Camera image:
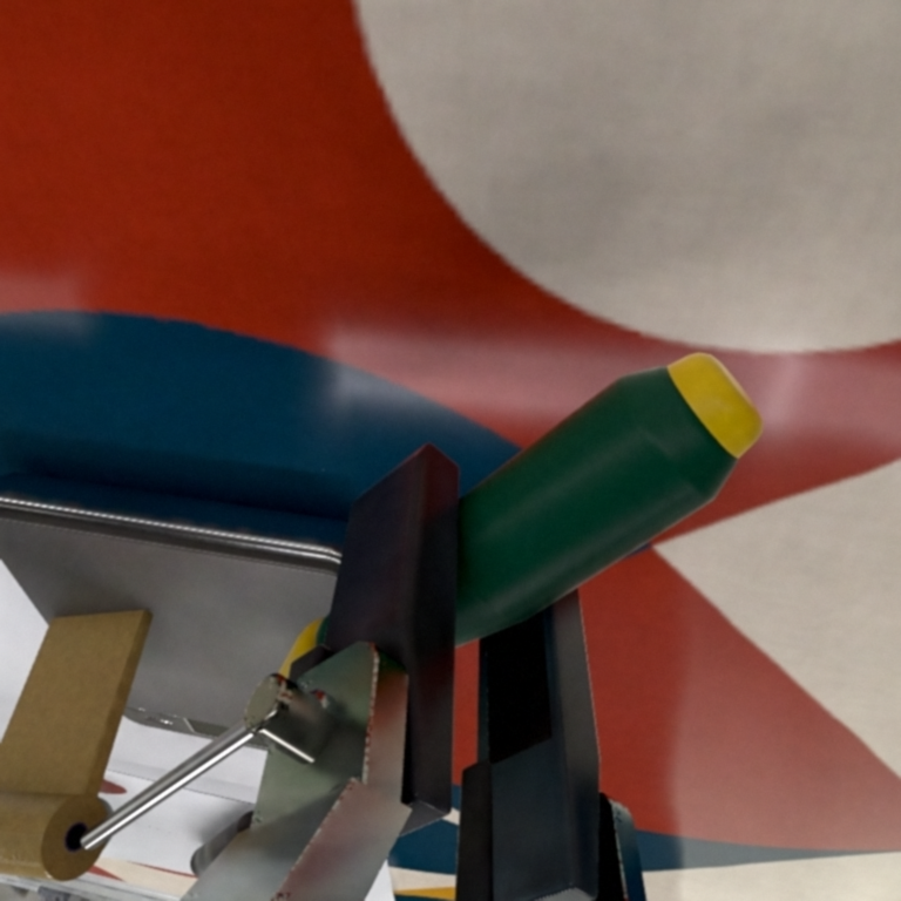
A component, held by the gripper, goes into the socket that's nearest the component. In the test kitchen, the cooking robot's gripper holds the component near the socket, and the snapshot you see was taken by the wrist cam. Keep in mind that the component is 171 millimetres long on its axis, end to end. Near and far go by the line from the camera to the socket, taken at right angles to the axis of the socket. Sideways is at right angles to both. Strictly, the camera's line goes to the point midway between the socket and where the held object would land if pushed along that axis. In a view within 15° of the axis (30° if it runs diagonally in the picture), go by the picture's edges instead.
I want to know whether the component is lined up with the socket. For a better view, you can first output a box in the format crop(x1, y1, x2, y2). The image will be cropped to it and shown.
crop(30, 741, 190, 901)
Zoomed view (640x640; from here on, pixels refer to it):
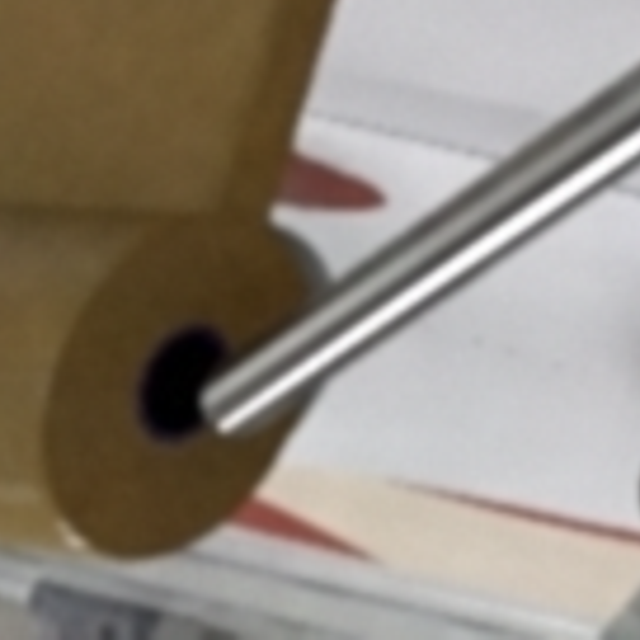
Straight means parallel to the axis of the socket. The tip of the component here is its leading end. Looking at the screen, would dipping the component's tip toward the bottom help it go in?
No
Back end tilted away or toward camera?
toward
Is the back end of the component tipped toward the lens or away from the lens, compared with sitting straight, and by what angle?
Toward the lens, 16.2°
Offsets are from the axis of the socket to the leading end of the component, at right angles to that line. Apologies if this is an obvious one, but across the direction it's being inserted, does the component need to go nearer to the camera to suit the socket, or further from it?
further
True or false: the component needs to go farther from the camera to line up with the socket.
True
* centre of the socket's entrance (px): (184, 383)
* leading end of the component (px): (231, 400)
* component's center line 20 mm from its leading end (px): (423, 266)
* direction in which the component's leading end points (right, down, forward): [-0.72, 0.57, 0.40]
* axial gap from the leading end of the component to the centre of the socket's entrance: 6.1 mm
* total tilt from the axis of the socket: 26.4°
